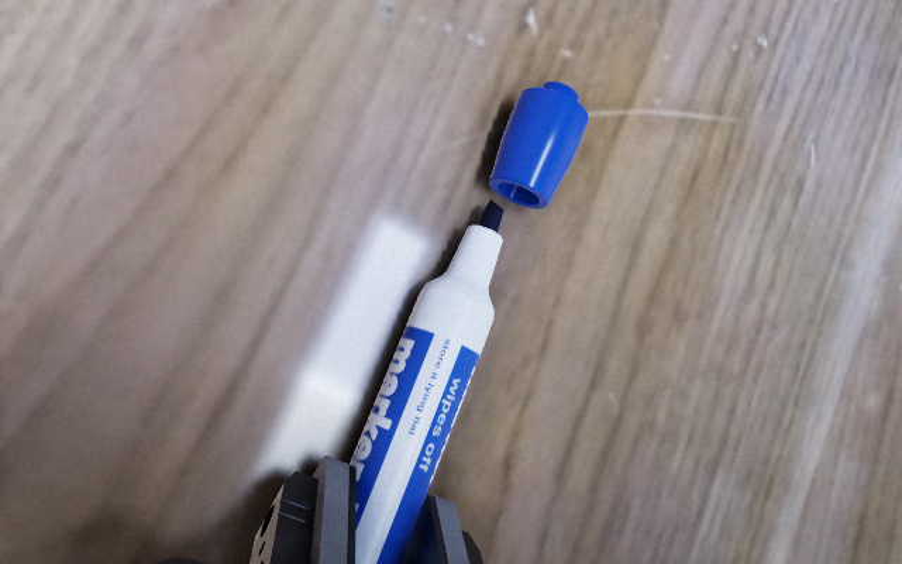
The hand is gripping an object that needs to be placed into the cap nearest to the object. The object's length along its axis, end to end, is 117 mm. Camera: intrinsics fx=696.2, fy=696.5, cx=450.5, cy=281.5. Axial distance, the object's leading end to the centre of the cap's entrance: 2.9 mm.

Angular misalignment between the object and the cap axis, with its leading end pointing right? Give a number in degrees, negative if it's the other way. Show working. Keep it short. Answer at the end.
Leading end at (495, 199)
50 mm back along its center line: (417, 397)
If it were straight, that would be at (413, 395)
The difference has a component of 4.2 px right
At about 4.44 px/mm, that's 4.2 / 4.44 = 0.9 mm
Its rear end leans asin(0.9 / 50) = 1° that way, so its leading end points left
Answer: -1

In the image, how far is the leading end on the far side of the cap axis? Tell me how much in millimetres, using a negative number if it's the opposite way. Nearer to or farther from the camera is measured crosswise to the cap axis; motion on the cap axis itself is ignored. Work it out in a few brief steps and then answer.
Leading end at (495, 199), cap at (518, 194)
Gap along the axis ≈ 2.9 mm
Pushed straight in, it lands at (500, 188)
Its miss has a component of 1.8 px away from the camera
Scale that way ≈ 1.37 px/mm
Offset = 1.8 / 1.37 = 1.3 mm
Answer: 1.3

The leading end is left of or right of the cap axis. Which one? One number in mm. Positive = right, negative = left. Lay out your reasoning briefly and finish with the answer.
Leading end at (495, 199), cap at (518, 194)
Gap along the axis ≈ 2.9 mm
Pushed straight in, it lands at (500, 188)
Its miss has a component of 18.6 px left
Scale that way ≈ 4.19 px/mm
Offset = 18.6 / 4.19 = 4.4 mm
Answer: -4.4
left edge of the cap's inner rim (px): (497, 185)
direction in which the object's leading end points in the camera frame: [0.37, -0.91, 0.20]
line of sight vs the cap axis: 71°
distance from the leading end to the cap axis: 4.6 mm
